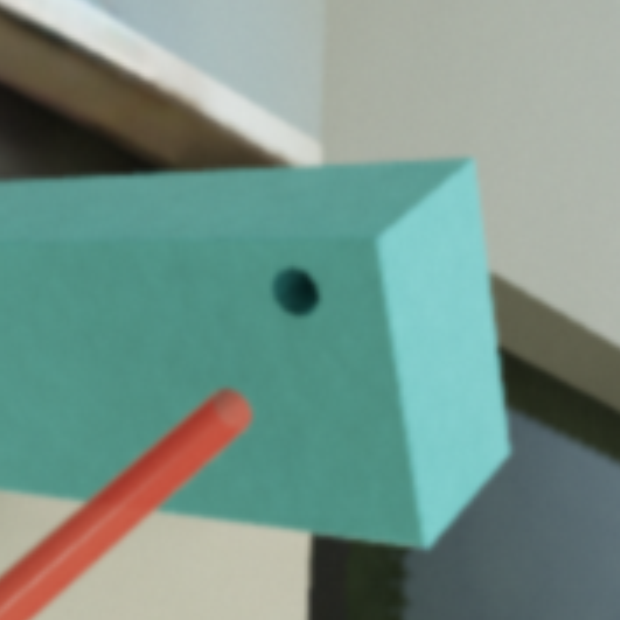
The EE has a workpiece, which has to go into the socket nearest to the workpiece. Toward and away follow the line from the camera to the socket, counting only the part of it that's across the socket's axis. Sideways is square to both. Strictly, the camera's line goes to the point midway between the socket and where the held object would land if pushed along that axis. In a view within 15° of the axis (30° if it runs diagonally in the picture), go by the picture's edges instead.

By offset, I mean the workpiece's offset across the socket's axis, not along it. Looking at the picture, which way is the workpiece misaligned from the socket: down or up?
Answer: Down
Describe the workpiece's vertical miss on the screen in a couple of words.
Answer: Too far down
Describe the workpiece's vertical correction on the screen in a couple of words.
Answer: Move it up
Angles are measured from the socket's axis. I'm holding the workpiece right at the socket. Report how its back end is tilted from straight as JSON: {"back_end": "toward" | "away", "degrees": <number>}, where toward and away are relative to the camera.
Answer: {"back_end": "away", "degrees": 5}
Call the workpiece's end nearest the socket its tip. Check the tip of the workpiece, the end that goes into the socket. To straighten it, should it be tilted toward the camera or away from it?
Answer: Away from it
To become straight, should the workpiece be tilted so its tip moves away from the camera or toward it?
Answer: It should be tilted so its tip moves away from the camera.
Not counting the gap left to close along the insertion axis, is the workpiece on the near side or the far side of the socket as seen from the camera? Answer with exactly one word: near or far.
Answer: near
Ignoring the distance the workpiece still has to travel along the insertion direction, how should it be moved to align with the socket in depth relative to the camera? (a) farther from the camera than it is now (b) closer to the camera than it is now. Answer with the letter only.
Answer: a
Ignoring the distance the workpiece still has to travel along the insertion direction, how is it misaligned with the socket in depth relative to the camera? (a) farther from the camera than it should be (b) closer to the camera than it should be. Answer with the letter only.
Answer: b
